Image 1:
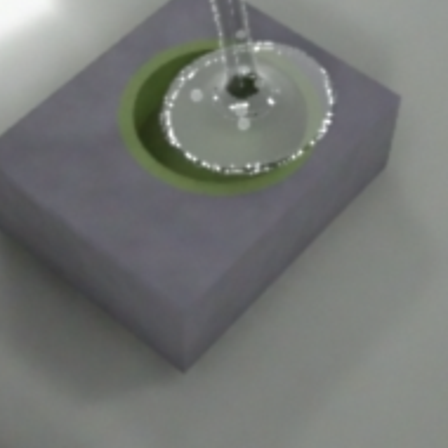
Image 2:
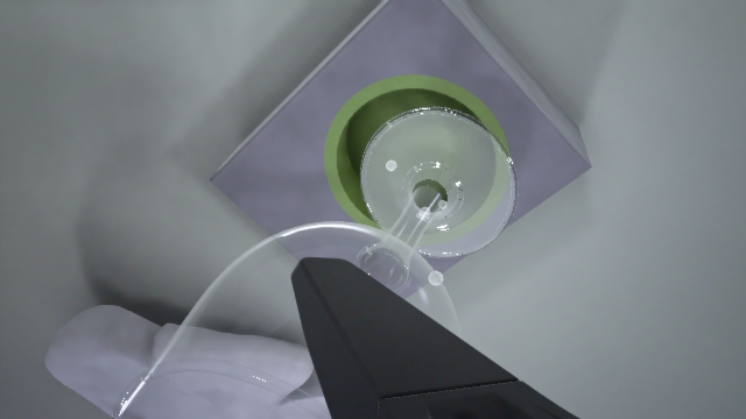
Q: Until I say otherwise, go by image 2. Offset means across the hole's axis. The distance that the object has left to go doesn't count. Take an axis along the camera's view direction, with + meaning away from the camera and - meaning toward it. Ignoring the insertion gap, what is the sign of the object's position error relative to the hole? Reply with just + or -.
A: +
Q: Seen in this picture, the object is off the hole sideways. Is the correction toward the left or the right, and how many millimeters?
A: Toward the left, 9 mm
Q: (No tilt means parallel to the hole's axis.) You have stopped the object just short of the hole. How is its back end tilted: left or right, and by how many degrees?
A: Left, 9°
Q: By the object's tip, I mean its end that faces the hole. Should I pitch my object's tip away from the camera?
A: No.
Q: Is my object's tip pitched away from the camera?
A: Yes.
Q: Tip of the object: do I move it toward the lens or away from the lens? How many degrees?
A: Toward the lens, 3°
